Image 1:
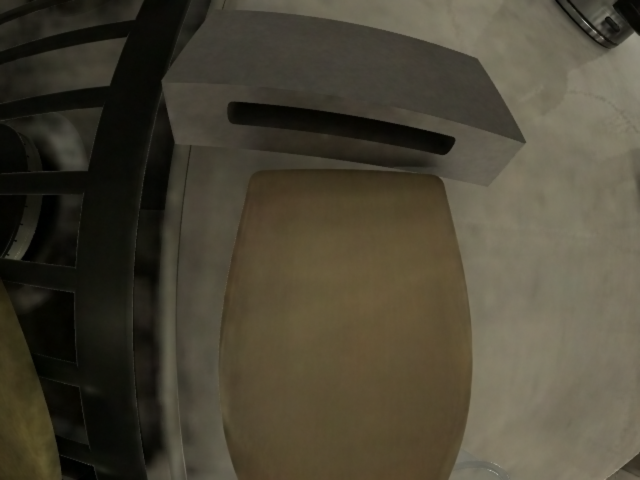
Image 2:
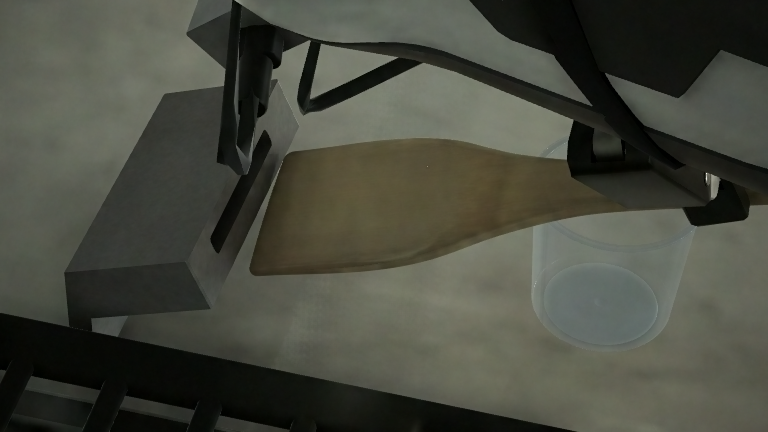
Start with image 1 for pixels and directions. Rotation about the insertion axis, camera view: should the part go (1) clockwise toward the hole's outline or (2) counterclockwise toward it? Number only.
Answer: 1
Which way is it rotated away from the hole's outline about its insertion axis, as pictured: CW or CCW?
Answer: CCW
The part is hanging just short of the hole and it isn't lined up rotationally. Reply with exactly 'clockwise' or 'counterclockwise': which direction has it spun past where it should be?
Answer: counterclockwise
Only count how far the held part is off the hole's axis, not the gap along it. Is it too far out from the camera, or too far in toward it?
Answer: Too far out from the camera, 16 mm.
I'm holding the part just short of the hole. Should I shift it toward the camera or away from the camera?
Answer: I should shift it toward the camera.
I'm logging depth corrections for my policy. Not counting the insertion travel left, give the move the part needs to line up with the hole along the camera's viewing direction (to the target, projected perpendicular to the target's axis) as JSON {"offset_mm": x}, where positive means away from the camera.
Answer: {"offset_mm": -16}
